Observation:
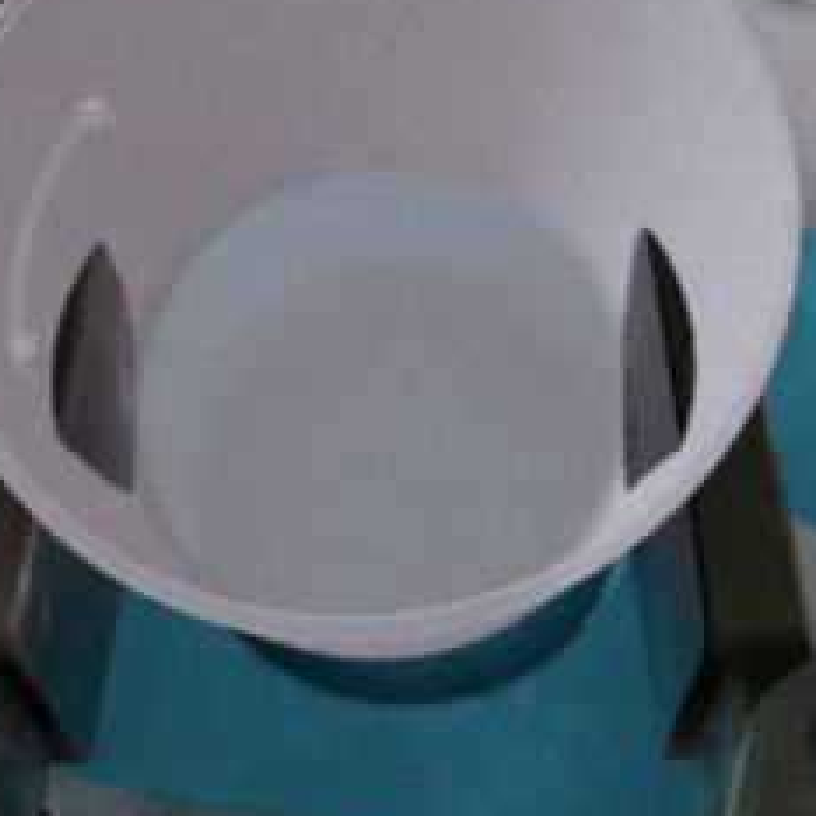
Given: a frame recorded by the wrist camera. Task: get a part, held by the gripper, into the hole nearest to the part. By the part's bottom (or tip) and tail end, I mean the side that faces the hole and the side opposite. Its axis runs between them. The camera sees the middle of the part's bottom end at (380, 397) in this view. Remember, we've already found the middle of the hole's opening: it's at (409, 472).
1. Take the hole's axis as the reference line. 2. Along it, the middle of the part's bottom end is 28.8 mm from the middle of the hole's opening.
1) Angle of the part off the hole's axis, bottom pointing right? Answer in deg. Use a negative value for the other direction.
1
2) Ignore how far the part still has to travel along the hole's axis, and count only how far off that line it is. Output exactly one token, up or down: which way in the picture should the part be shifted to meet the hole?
up
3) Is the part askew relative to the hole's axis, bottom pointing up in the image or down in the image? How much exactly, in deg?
up, 5°
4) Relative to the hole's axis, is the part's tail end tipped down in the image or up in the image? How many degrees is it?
down, 5°
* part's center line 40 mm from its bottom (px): (359, 235)
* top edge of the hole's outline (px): (405, 256)
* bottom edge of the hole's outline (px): (413, 707)
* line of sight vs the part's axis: 13°
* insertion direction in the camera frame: [0.04, 0.50, 0.87]
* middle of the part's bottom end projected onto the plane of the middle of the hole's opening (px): (384, 481)
